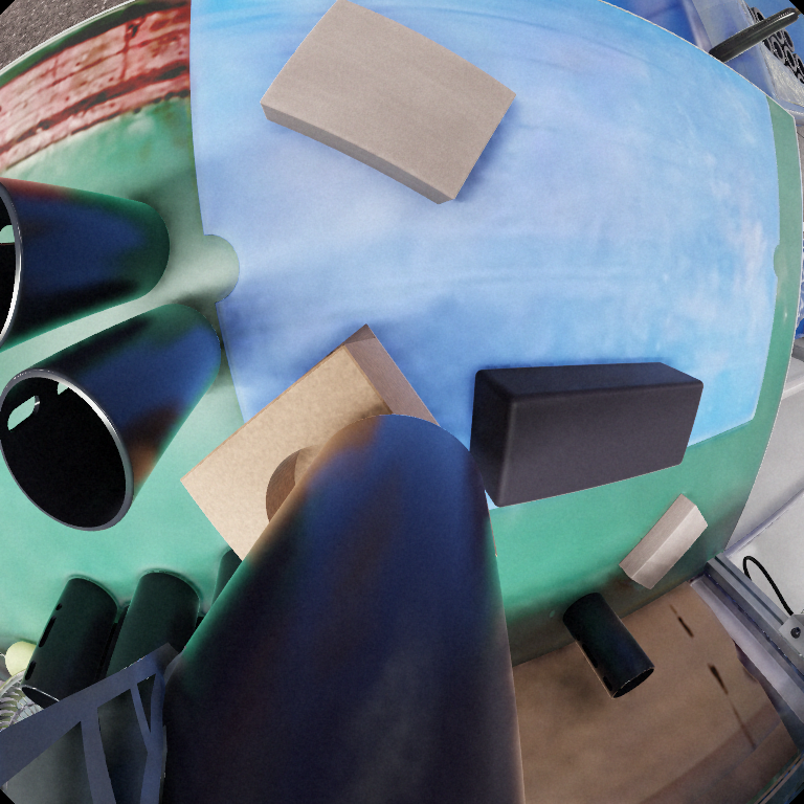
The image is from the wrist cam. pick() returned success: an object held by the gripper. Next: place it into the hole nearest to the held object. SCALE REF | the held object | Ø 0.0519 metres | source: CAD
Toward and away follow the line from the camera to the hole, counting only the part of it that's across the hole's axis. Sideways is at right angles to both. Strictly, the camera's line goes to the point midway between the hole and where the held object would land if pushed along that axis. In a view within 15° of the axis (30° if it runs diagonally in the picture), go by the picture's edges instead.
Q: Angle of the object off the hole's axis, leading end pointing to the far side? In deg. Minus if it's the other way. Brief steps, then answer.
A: If it were straight, the object would be seen about 27° from end-on
It's seen about 32° from end-on
Its tail end leans 32 - 27 = 5° to the far side, so its leading end points to the near side
Final answer: -5
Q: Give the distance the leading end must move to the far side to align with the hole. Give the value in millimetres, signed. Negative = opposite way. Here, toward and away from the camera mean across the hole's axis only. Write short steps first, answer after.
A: Leading end at [396, 496], hole at [337, 518]
Gap along the axis ≈ 5.7 mm
Pushed straight in, it lands at [398, 488]
Its miss has a component of 52.9 px to the near side
Scale that way ≈ 2.69 px/mm
Offset = 52.9 / 2.69 = 19.7 mm
Final answer: +19.7
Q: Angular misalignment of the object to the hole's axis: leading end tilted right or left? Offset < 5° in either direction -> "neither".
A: neither
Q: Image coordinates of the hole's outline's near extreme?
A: [365, 452]
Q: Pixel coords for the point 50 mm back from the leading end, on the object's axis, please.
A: [365, 625]
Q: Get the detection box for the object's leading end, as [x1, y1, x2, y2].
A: [312, 413, 483, 562]
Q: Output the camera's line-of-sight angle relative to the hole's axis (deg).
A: 33°
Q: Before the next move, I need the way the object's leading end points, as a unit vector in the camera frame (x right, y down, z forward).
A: [0.10, -0.29, 0.95]
